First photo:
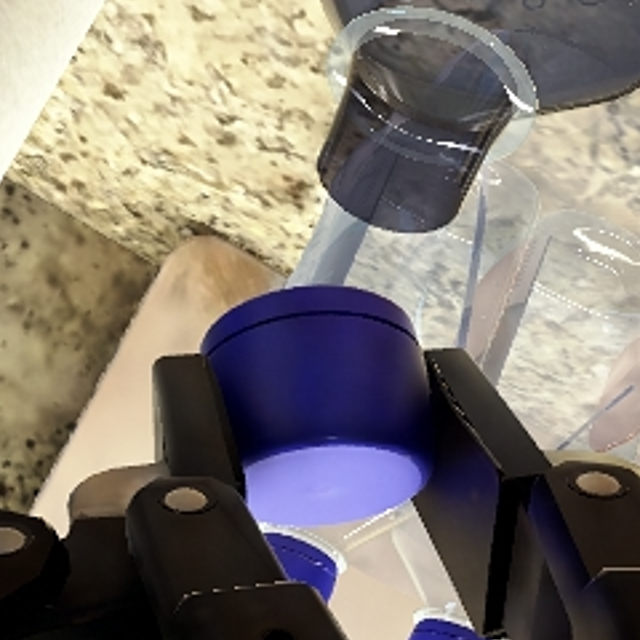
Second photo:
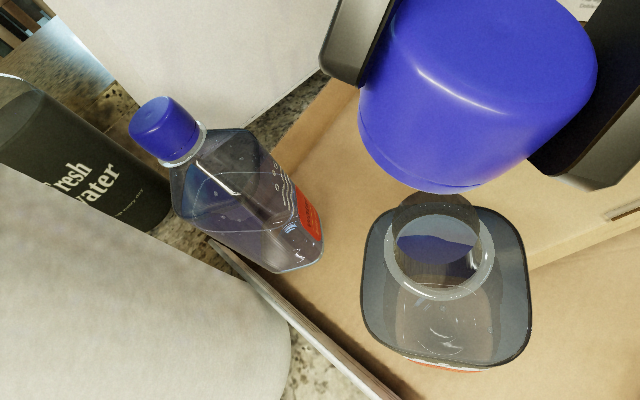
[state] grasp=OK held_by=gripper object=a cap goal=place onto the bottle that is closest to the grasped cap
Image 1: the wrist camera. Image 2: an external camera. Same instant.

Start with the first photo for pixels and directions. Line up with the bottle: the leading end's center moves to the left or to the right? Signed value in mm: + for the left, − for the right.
-1.7
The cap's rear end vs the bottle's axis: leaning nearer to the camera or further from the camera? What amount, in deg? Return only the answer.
7 degrees nearer
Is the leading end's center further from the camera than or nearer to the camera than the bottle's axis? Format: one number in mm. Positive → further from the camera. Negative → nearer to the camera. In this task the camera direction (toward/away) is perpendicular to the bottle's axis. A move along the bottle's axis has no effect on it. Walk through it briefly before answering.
The first photo: leading end at (305, 341), bottle at (387, 185)
The second photo: leading end at (428, 129), bottle at (433, 223)
Let g be the gap along the axis, d the offset away from the first photo's camera, and s the offset to the right in the first photo
s ≈ -1.7 mm
In the first photo it looks 23.0 mm out along the axis: 0.82 g + 0.57 d = 23.0
In the second photo it looks 18.6 mm out along the axis: 0.41 g - 0.84 d - 0.35 s = 18.6
Solving: g = 32.1 mm, d = -5.8 mm
So: -5.8
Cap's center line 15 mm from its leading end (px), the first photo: (316, 440)
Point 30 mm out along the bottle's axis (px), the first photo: (315, 351)
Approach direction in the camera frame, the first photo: [0.41, -0.84, 0.36]
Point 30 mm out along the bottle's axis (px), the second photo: (428, 159)
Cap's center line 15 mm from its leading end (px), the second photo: (471, 68)
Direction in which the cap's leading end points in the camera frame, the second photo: [-0.11, 0.40, 0.91]
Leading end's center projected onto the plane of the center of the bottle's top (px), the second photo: (434, 204)
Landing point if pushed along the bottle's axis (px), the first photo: (386, 159)
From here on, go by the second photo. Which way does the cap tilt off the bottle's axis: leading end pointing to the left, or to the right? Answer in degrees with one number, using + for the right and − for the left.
-26
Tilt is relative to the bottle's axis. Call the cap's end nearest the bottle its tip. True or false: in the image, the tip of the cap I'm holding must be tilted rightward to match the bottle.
True
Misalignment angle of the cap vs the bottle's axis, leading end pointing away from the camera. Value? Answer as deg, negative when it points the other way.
4
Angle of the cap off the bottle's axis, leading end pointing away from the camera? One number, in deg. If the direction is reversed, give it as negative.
4
